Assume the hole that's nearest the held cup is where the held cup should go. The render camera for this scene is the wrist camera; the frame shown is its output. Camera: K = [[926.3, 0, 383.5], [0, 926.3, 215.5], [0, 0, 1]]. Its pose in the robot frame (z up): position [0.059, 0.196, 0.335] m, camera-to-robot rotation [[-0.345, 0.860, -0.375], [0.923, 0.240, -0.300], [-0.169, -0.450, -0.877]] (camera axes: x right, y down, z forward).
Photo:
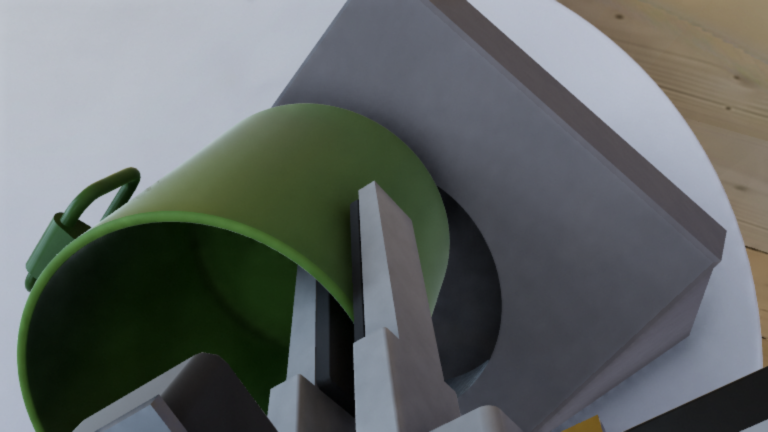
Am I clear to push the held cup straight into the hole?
No. Tilt the held cup's back end 11° left and 6° up in the image, pivoting on its leading end. Move the held cup 13 mm right and 19 mm down in the image. Then push it straight in.
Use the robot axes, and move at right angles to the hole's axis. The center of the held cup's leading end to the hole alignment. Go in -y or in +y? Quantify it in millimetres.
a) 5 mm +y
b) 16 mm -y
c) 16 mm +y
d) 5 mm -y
c
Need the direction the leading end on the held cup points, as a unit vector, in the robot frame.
[-0.70, -0.18, -0.69]
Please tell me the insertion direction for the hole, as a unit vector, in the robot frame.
[-0.66, 0.02, -0.75]
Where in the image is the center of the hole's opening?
[371, 293]
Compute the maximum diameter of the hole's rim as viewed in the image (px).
268
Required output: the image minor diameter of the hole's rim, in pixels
233
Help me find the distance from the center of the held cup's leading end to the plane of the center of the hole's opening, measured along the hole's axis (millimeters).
9
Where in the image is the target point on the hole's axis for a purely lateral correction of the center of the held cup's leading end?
[358, 303]
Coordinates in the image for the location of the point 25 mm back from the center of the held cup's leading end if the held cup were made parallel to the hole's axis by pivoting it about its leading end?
[274, 257]
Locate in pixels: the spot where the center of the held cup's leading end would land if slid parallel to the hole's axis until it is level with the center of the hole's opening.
[330, 226]
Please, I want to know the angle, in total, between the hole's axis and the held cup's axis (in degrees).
13
